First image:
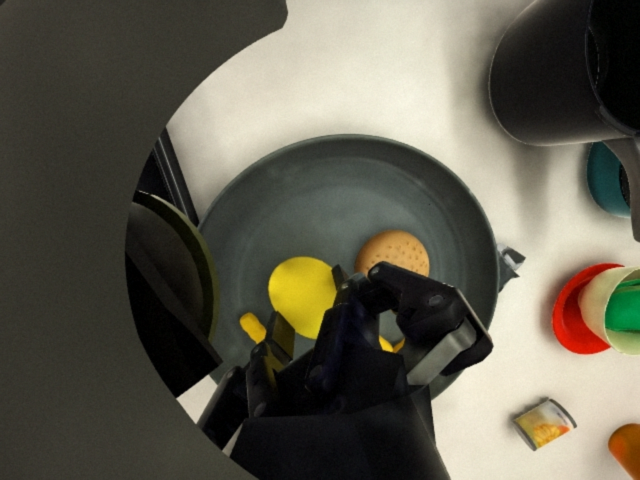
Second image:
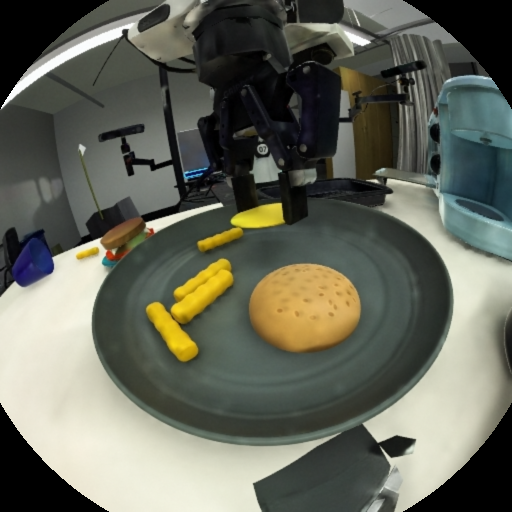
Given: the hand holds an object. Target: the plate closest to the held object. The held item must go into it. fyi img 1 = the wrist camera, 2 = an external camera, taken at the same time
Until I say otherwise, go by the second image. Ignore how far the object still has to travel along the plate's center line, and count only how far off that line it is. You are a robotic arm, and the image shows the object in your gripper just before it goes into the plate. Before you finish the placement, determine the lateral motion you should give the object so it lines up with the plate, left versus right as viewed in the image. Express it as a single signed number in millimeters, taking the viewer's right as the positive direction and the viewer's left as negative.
-7.4 mm
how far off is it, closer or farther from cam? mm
farther, 29.7 mm
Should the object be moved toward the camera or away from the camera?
toward the camera
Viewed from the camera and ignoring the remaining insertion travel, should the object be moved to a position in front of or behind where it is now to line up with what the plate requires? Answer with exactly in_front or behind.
in_front
